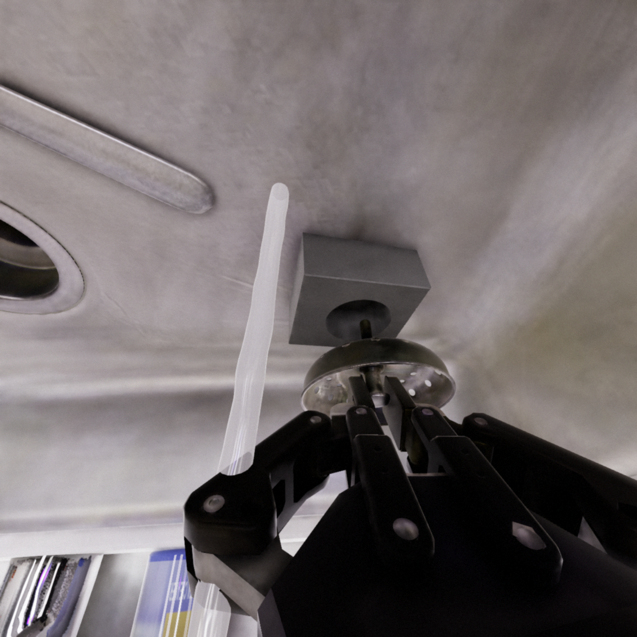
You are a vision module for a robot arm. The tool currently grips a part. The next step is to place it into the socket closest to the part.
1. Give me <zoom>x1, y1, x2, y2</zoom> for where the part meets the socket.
<zoom>310, 270, 490, 450</zoom>
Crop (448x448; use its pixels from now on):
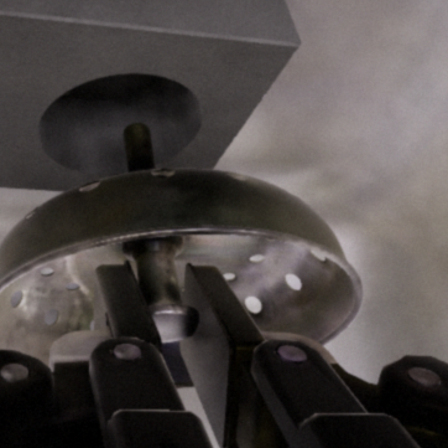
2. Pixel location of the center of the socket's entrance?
(119, 128)
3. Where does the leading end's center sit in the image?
(135, 128)
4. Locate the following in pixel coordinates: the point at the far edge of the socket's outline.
(128, 172)
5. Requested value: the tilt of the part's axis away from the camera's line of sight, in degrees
52.9
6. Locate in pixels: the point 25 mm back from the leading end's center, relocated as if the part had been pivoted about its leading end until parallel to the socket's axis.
(151, 215)
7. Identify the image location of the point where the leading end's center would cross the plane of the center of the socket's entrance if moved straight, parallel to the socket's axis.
(135, 126)
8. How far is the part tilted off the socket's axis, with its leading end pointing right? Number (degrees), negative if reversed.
1.8
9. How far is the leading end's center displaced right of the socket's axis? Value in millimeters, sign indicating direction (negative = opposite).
4.0
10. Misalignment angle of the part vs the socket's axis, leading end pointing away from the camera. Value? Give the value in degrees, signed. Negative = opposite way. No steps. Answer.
1.1
